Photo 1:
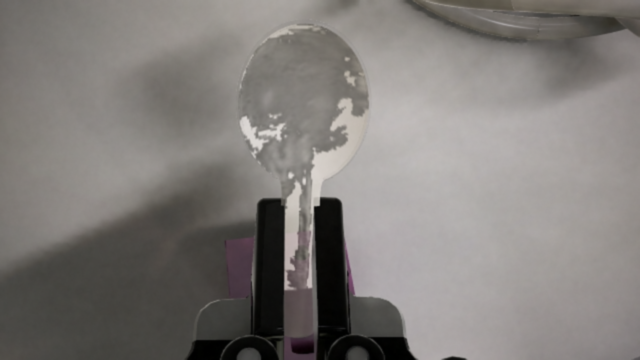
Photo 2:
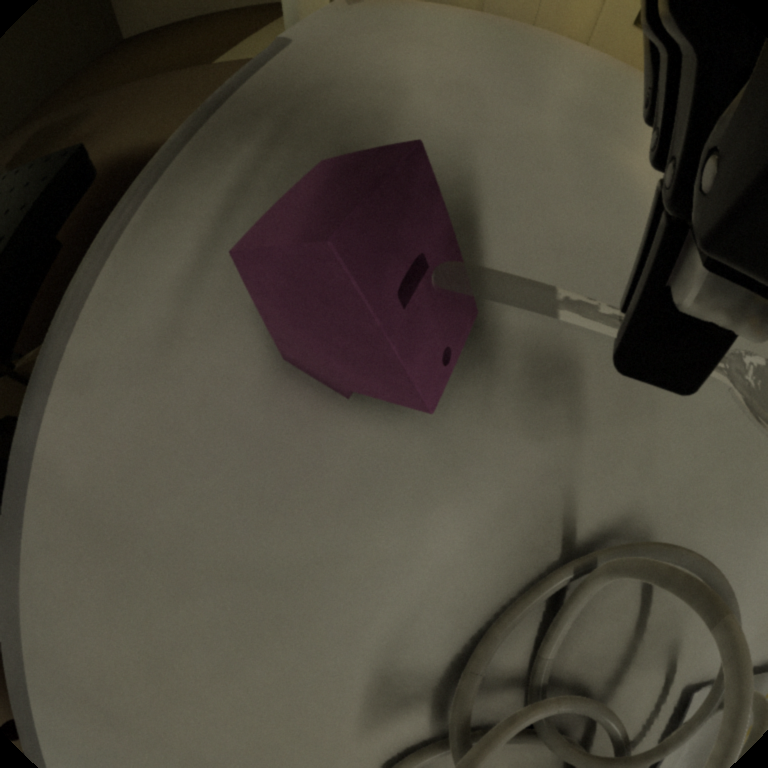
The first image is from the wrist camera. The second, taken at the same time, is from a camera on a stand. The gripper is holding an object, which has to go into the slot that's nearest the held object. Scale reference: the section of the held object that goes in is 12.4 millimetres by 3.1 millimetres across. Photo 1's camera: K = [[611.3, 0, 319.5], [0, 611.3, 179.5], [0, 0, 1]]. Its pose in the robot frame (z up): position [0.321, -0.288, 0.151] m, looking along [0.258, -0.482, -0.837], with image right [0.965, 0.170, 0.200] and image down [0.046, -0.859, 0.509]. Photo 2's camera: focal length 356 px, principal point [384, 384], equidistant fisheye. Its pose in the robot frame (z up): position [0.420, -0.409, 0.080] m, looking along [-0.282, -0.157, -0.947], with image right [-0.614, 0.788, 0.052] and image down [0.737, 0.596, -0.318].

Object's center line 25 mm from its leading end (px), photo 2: [531, 299]
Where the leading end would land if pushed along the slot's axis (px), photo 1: [295, 336]
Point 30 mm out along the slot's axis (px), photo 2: [537, 290]
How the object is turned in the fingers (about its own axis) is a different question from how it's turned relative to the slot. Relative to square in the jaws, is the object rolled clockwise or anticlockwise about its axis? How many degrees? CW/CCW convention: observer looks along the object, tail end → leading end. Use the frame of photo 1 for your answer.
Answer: 2° clockwise
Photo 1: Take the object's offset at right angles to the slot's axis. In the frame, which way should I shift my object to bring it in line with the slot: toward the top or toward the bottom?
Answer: bottom
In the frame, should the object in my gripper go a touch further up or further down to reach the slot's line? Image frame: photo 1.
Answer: down
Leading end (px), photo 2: [434, 271]
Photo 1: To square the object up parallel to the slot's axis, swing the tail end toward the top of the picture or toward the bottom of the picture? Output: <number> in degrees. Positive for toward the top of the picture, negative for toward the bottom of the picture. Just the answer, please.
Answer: -12
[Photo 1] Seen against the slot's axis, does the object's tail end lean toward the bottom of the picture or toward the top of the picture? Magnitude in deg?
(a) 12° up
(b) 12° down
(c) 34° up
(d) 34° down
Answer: a
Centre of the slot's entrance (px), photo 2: [413, 278]
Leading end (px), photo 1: [296, 335]
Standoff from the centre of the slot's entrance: 2 mm
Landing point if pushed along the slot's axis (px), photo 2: [426, 271]
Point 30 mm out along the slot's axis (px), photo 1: [319, 316]
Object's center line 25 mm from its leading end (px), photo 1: [297, 294]
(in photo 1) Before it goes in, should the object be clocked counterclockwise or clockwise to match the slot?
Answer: counterclockwise
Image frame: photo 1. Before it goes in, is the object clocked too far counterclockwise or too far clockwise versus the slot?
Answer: clockwise
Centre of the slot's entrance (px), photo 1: [314, 343]
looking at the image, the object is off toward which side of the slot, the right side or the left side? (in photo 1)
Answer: the left side
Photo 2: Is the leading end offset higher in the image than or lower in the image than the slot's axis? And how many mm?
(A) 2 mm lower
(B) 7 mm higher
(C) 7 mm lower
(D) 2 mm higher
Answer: D
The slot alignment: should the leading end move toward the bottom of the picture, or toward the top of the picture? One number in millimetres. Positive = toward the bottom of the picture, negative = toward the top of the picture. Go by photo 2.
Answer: 2
